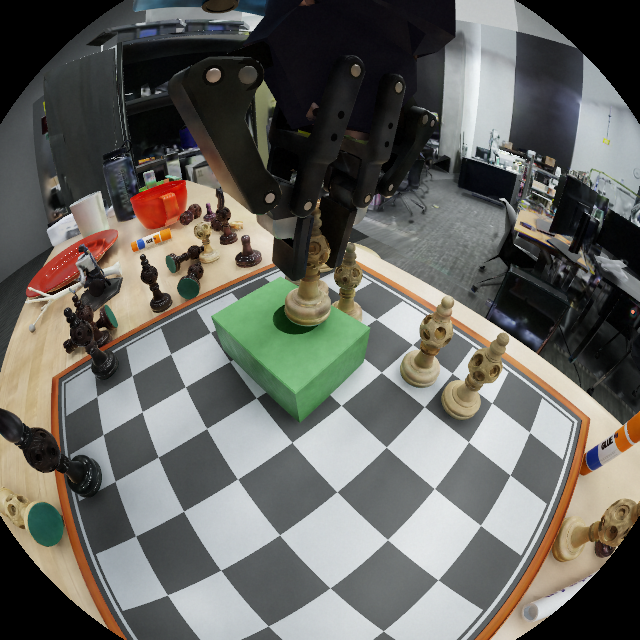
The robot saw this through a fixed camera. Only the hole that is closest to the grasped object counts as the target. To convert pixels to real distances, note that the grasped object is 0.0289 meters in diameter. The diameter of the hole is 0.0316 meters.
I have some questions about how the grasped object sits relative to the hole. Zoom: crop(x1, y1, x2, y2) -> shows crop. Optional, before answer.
crop(180, 190, 380, 390)
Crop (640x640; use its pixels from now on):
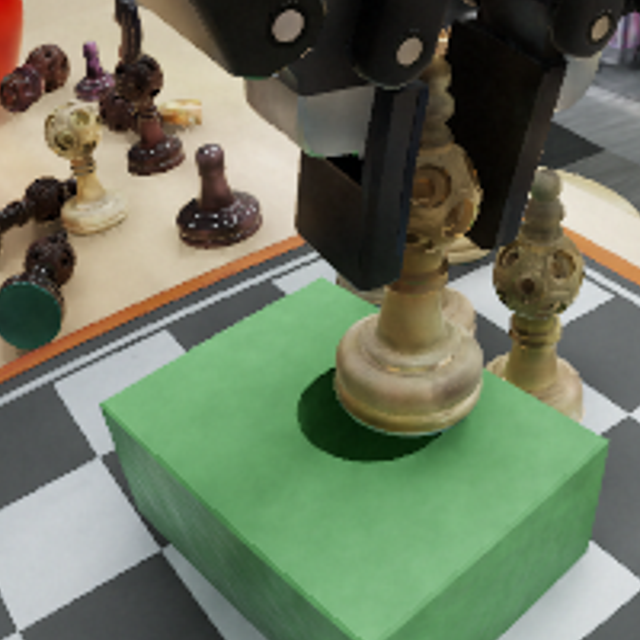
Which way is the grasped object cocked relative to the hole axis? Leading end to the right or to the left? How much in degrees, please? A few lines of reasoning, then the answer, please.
Leading end at (407, 389)
50 mm back along its center line: (418, 156)
If it were straight, that would be at (399, 158)
The difference has a component of 19.7 px to the right
At about 6.11 px/mm, that's 19.7 / 6.11 = 3.2 mm
Its back end leans asin(3.2 / 50) = 4° that way, so its leading end points to the left
Final answer: 4° left
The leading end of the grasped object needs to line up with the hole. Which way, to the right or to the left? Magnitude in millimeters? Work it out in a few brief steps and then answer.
Leading end at (407, 389), hole at (373, 406)
Gap along the axis ≈ 4.6 mm
Pushed straight in, it lands at (408, 407)
Its miss has a component of 34.4 px to the right
Scale that way ≈ 4.93 px/mm
Offset = 34.4 / 4.93 = 7.0 mm
Final answer: 7.0 mm left
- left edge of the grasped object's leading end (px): (334, 390)
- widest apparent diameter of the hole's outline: 156 px
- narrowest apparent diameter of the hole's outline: 104 px
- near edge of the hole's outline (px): (376, 462)
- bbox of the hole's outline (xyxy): [296, 358, 451, 462]
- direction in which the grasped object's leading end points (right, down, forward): [-0.06, 0.75, 0.66]
